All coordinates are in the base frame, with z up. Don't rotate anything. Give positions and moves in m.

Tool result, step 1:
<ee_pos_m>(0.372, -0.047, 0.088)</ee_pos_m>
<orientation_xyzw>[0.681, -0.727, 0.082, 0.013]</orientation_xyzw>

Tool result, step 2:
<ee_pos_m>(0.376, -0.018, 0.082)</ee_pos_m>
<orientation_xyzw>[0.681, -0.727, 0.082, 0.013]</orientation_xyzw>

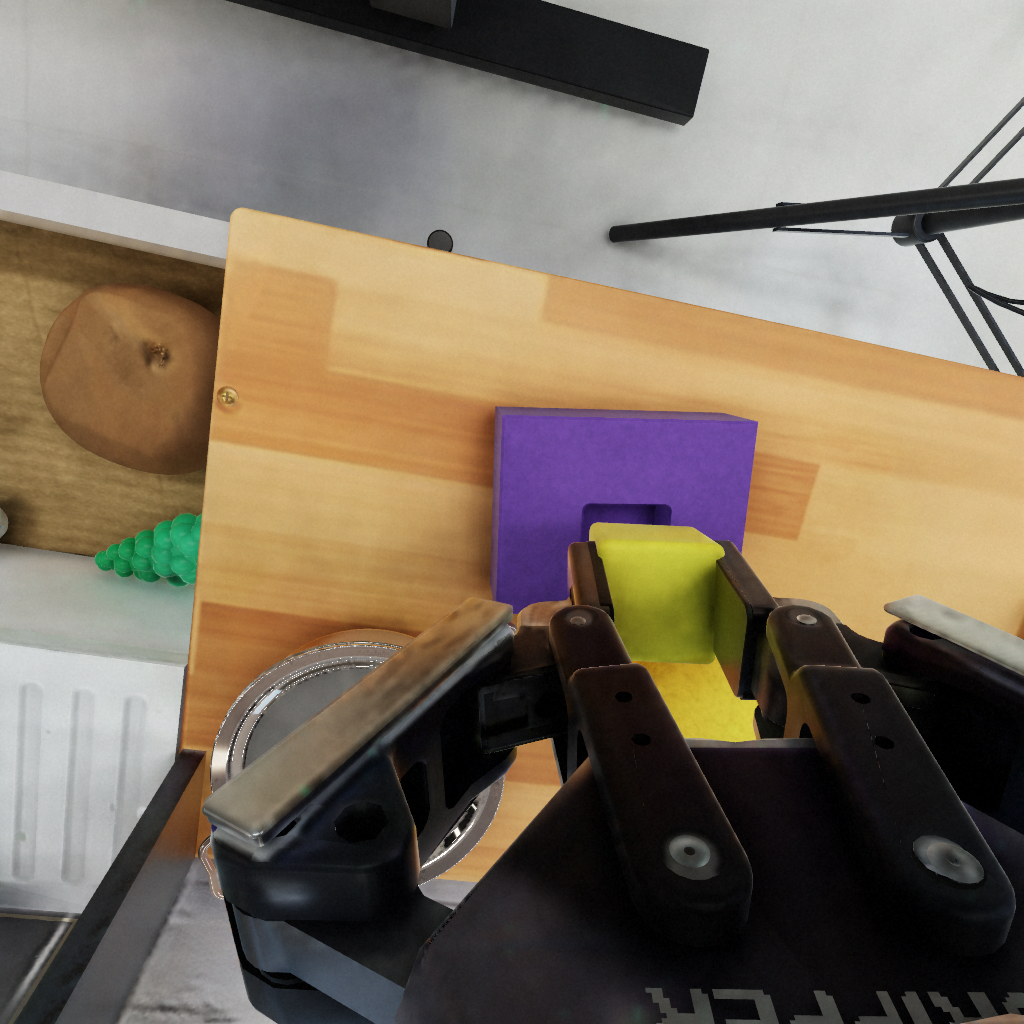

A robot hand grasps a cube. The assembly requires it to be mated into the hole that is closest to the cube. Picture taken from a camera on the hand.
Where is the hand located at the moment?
(0.376, -0.018, 0.082)
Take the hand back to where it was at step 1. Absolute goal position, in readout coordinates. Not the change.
(0.372, -0.047, 0.088)
